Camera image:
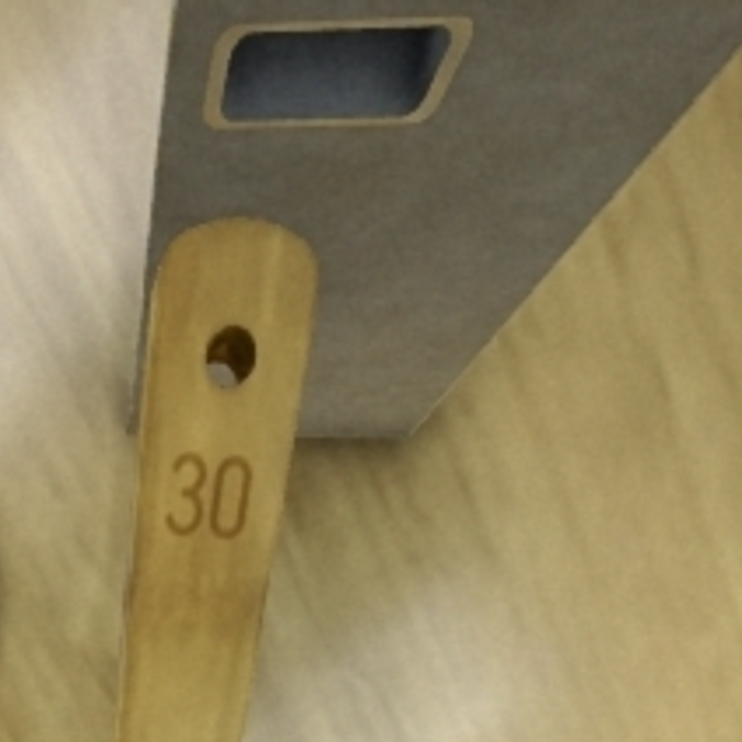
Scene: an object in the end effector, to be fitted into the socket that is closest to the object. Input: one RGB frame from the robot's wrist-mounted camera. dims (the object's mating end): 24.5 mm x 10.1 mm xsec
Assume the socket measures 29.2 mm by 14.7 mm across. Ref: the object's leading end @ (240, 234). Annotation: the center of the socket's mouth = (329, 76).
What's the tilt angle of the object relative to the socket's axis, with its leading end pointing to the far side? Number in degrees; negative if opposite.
2
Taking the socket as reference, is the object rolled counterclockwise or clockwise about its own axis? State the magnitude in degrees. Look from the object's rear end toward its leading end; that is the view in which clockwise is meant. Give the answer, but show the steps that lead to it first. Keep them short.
Across its leading end, its midline runs from (189, 229) to (291, 238)
Matched to the socket, that would run from (188, 234) to (293, 233)
So it's rolled about 7° clockwise
Final answer: 7° clockwise
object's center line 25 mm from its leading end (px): (213, 435)
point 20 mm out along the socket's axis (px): (300, 263)
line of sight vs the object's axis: 61°
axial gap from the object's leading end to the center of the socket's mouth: 16.2 mm
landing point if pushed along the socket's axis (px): (260, 82)
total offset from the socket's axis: 9.6 mm
